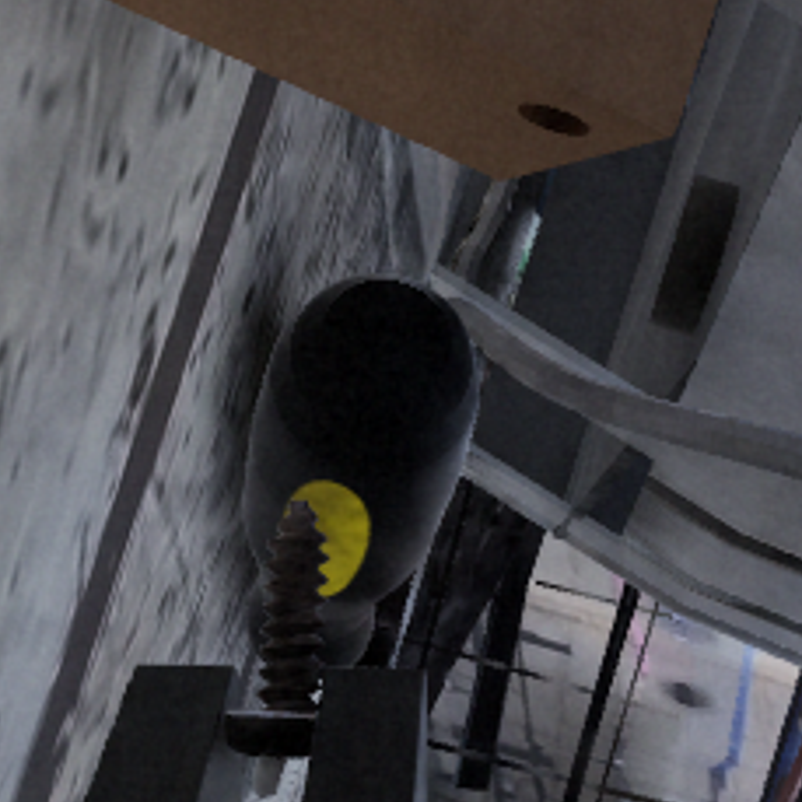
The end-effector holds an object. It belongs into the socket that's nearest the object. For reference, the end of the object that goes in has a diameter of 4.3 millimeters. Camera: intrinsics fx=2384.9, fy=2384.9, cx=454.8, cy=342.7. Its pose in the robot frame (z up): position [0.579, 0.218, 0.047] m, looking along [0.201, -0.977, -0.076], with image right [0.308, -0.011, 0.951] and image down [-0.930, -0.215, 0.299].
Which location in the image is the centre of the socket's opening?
(553, 119)

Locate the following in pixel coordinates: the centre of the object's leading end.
(299, 500)

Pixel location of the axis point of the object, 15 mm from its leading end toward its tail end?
(285, 729)

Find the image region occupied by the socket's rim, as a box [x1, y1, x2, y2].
[517, 103, 590, 135]

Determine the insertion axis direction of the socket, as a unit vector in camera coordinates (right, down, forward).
[0.31, -0.93, 0.20]

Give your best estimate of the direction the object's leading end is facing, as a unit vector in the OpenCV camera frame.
[0.05, -0.98, 0.18]

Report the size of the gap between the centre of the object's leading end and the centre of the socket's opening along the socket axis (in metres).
0.0298 m

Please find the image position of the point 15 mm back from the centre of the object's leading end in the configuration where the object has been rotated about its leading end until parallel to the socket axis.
(225, 718)

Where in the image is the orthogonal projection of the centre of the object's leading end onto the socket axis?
(416, 535)

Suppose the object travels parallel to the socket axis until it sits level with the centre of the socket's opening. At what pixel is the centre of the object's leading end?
(438, 92)

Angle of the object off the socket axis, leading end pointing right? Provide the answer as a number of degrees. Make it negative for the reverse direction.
-15.2

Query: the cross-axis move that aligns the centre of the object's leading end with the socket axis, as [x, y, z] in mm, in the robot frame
[0.0, 1.6, 8.3]

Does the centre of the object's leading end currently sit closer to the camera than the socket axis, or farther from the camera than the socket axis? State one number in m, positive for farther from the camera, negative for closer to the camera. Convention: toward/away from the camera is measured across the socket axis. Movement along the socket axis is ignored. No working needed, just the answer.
0.0024

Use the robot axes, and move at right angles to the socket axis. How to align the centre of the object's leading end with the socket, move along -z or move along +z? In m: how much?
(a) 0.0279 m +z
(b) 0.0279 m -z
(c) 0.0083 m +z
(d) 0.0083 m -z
c

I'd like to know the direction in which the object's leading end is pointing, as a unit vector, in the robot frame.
[0.97, 0.04, -0.26]

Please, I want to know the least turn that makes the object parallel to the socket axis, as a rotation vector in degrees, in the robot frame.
[0, -15, -2]
